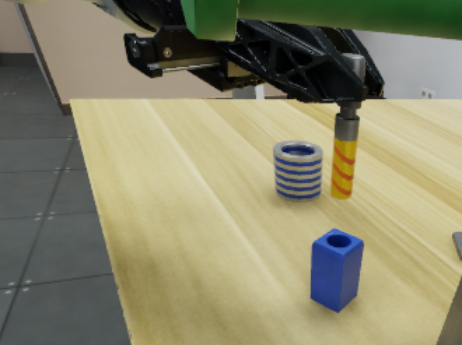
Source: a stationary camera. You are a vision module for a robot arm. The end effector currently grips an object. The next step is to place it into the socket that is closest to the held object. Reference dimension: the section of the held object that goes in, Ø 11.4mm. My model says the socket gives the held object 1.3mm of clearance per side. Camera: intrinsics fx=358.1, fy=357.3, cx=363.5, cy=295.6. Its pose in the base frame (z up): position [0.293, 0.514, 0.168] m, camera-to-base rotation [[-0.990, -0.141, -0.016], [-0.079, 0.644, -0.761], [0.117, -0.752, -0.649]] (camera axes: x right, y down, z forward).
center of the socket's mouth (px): (338, 240)
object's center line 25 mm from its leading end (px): (344, 149)
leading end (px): (340, 194)

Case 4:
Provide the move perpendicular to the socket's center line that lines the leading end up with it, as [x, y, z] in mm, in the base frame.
[-0.9, -1.7, 0.0]

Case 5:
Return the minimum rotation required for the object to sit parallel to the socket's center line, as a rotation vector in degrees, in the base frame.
[1, 1, 0]
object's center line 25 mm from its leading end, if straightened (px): (344, 149)

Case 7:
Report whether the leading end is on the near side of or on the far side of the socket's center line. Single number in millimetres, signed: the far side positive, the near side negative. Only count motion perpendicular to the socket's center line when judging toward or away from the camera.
-1.6

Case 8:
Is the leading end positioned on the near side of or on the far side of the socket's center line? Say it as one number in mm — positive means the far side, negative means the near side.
-1.6
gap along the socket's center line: 31.1 mm
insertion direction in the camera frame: [-0.12, 0.75, 0.65]

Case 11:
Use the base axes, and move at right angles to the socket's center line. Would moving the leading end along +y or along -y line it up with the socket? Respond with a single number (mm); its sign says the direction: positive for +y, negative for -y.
-1.7
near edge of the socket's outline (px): (338, 247)
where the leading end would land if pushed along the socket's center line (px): (336, 241)
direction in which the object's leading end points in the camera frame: [-0.13, 0.74, 0.66]
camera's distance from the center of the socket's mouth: 22.6 cm
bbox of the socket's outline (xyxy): [326, 234, 350, 247]
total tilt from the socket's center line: 1°
